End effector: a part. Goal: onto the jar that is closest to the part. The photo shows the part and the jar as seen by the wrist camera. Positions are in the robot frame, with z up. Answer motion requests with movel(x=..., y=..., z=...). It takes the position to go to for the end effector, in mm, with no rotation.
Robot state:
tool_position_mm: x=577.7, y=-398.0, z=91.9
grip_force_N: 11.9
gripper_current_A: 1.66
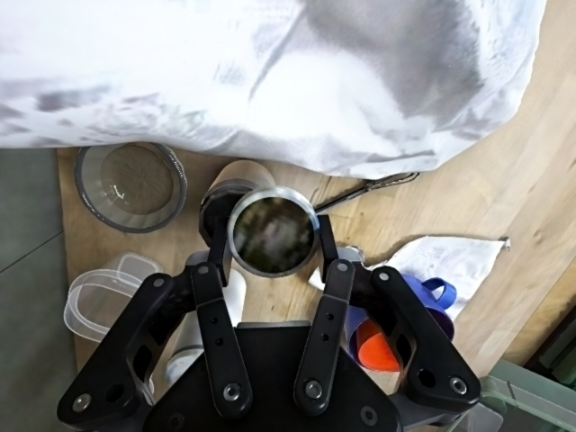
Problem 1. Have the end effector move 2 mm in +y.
movel(x=577.7, y=-396.0, z=91.9)
